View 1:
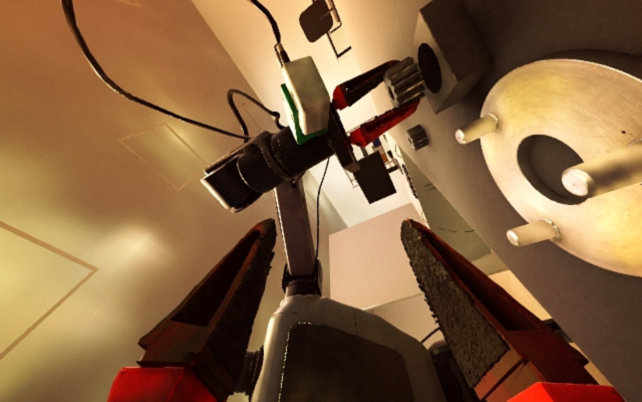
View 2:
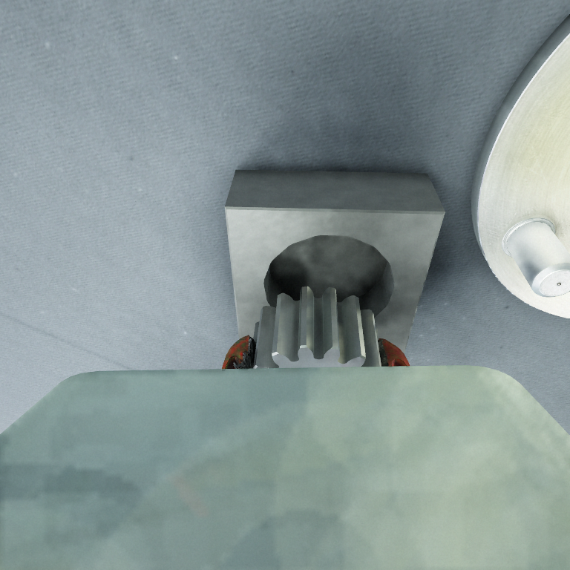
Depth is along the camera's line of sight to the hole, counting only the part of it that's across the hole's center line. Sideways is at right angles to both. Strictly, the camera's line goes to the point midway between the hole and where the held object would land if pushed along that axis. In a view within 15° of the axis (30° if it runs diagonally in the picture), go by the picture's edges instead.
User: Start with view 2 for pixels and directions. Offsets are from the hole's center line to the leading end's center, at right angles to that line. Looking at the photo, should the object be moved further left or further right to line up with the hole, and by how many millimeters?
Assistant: Further right, 4.9 mm

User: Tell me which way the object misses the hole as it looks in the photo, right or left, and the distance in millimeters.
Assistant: Left, 4.9 millimeters

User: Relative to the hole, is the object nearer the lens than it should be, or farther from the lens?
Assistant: Farther

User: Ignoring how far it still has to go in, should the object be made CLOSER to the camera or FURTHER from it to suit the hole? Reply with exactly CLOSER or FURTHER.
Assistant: CLOSER

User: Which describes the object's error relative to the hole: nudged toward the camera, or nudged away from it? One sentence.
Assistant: It's nudged away from the camera.
